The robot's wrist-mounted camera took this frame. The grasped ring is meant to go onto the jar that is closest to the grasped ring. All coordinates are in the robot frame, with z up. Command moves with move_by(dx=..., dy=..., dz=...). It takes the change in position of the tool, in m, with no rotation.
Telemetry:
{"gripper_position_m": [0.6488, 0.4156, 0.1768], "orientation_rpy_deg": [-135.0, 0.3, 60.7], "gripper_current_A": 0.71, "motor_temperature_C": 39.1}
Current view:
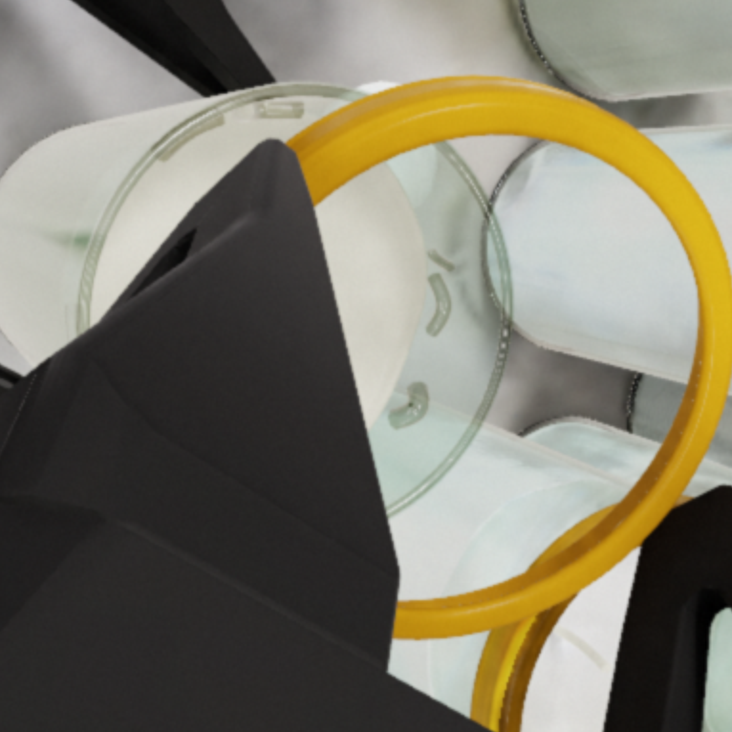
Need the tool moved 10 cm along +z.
move_by(dx=0.0000, dy=0.0000, dz=0.1000)
